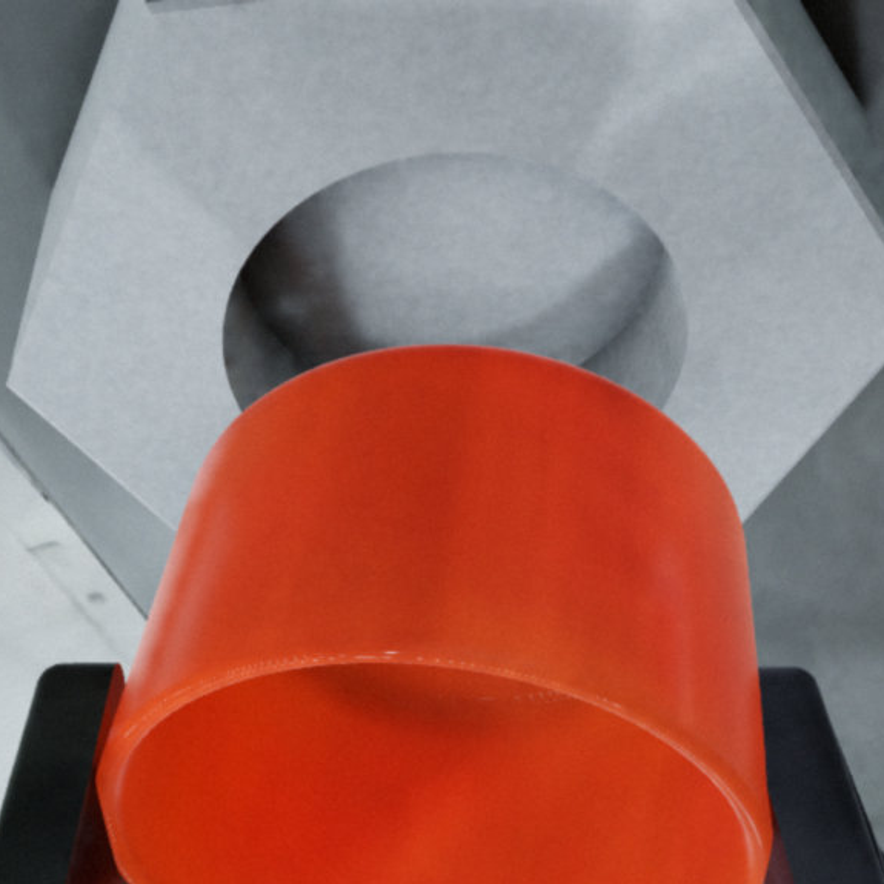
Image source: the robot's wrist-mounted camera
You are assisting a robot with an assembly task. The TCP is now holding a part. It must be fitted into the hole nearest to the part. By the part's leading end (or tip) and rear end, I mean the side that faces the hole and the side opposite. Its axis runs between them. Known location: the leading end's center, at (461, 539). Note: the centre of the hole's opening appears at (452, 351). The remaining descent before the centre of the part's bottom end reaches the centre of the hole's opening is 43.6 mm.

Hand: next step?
Tilt the part's rear end 7° to the right, pivoting on its leading end. Move the part 13.9 mm away from the viewer. Then slide it straight in.
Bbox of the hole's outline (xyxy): [224, 152, 687, 513]
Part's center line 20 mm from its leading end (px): (441, 710)
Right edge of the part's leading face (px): (736, 550)
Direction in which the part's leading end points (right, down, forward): [0.16, -0.75, 0.64]
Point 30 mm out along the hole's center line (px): (459, 536)
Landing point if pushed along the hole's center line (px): (450, 254)
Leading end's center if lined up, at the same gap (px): (463, 636)
